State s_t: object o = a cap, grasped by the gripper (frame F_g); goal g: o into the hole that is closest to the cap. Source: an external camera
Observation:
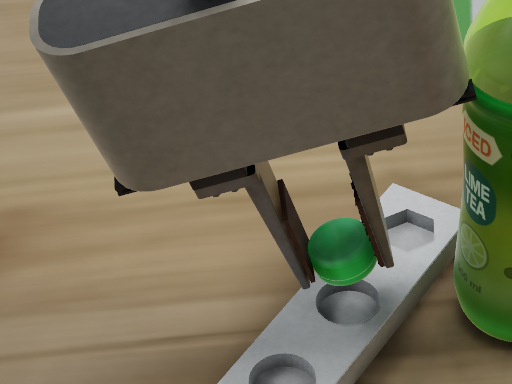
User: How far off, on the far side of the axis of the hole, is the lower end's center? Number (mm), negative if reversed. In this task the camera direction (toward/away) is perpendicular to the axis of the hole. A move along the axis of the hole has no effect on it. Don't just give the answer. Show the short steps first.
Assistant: Lower end at [346, 261], hole at [347, 300]
Gap along the axis ≈ 29.0 mm
Pushed straight in, it lands at [348, 304]
Its miss has a component of 4.0 px to the near side
Scale that way ≈ 1.55 px/mm
Offset = 4.0 / 1.55 = 2.6 mm
Answer: -2.6

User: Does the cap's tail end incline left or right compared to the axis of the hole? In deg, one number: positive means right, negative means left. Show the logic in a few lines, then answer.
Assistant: Lower end at [346, 261]
10 mm back along its center line: [340, 247]
If it were straight, that would be at [345, 246]
The difference has a component of 5.2 px left
At about 2.21 px/mm, that's 5.2 / 2.21 = 2.4 mm
Its tail end leans asin(2.4 / 10) = 14° that way, so its lower end points right
Answer: -14
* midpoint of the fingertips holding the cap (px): [344, 255]
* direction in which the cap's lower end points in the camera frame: [0.31, 0.69, 0.66]
